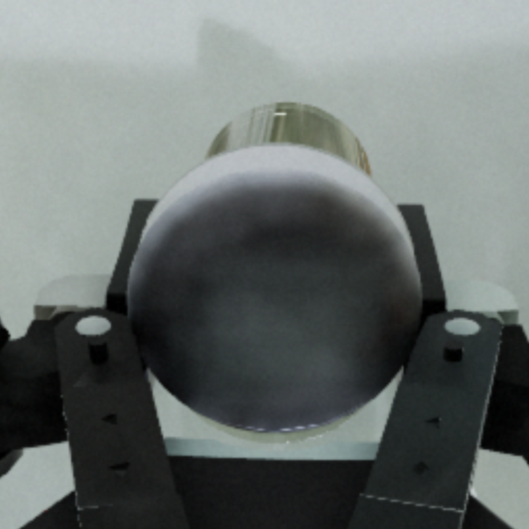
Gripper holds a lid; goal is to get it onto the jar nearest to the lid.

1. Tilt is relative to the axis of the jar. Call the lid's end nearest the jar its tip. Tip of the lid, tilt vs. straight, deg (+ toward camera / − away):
-2°
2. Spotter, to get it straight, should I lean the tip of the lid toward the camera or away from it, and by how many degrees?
Toward the camera, 2°
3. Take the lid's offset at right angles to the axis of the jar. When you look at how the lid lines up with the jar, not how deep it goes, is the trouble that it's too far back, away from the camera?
No
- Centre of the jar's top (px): [274, 352]
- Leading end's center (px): [275, 274]
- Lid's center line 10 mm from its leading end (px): [274, 300]
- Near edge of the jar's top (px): [281, 248]
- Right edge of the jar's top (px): [388, 358]
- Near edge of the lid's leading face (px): [284, 141]
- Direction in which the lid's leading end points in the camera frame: [0.06, -0.18, 0.98]
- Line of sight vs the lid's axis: 23°
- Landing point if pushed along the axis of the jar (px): [276, 266]
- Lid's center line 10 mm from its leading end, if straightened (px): [273, 302]
